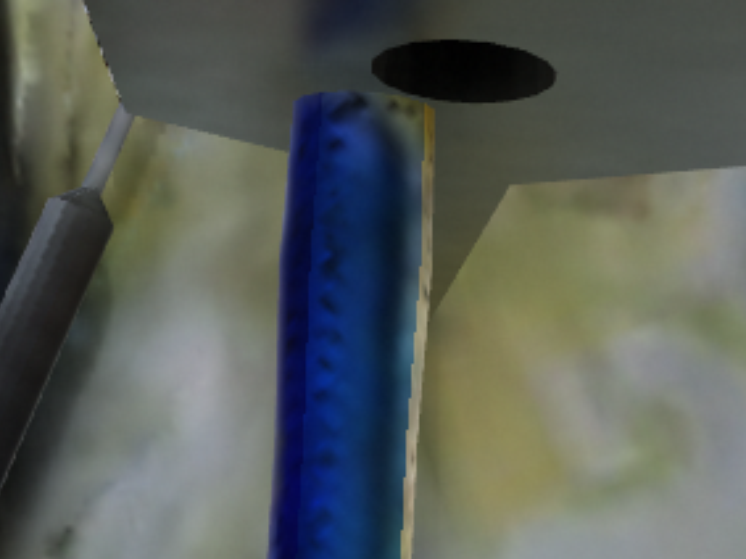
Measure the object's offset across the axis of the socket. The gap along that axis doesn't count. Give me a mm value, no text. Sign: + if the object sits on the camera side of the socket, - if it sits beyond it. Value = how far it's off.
-3.4
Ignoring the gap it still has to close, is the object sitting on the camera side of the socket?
No
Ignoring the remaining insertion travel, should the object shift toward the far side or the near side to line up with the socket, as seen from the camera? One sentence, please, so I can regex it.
It should shift toward the near side.
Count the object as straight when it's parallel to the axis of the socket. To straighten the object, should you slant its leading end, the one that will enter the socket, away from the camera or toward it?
away
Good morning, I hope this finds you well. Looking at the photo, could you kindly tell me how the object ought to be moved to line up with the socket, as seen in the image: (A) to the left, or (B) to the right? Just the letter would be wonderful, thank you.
B
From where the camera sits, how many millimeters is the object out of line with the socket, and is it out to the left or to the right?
5.3 mm, to the left
